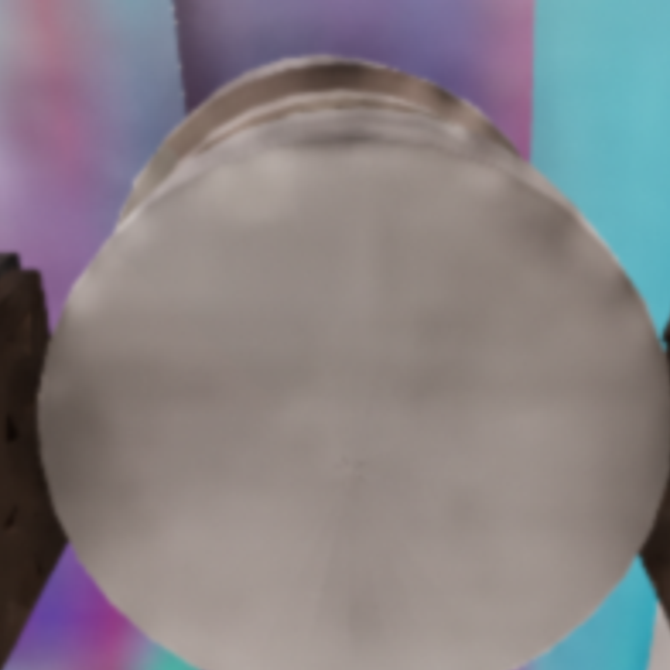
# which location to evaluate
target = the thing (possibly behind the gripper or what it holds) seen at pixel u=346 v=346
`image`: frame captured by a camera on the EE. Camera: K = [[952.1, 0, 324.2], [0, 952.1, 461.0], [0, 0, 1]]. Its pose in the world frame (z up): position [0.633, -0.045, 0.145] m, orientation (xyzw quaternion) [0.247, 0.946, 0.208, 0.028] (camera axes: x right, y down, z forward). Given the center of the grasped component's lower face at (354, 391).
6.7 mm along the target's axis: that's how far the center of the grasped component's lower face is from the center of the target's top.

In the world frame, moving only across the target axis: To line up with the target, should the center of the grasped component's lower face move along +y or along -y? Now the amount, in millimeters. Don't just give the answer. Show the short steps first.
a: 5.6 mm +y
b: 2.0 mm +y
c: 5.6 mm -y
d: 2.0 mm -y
Move right ≈ 0.2 mm, along [-0.96, 0.27, 0.00]
Move farther from the camera ≈ -2.1 mm, along [0.27, 0.96, 0.00]
y: 0.2 × 0.27 + -2.1 × 0.96 = -2.0 mm
Final answer: d
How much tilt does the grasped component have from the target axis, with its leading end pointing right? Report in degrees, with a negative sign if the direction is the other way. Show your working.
Leading end at (354, 391)
10 mm back along its center line: (352, 440)
If it were straight, that would be at (363, 432)
The difference has a component of 12.8 px left
At about 12.13 px/mm, that's 12.8 / 12.13 = 1.1 mm
Its tail end leans asin(1.1 / 10) = 6° that way, so its leading end points right
Final answer: 6
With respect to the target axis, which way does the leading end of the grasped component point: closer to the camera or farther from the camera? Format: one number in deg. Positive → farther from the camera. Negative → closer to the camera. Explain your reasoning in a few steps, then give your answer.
Leading end at (354, 391)
10 mm back along its center line: (352, 440)
If it were straight, that would be at (363, 432)
The difference has a component of 5.3 px farther from the camera
At about 11.15 px/mm, that's 5.3 / 11.15 = 0.5 mm
Its tail end leans asin(0.5 / 10) = 3° that way, so its leading end points closer to the camera
Final answer: -3
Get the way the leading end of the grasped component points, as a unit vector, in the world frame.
[-0.11, -0.02, -0.99]
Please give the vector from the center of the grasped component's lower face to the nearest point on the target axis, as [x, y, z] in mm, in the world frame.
[-0.8, -2.0, 0.0]
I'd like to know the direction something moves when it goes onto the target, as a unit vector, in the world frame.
[0.00, 0.00, -1.00]
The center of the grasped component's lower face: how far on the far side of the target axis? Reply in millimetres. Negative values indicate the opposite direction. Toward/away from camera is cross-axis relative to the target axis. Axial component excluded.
2.1
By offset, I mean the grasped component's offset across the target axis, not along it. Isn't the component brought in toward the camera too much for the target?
No
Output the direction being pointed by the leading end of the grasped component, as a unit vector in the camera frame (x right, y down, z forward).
[0.04, -0.47, 0.88]
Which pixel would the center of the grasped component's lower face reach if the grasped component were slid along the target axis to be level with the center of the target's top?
(348, 367)
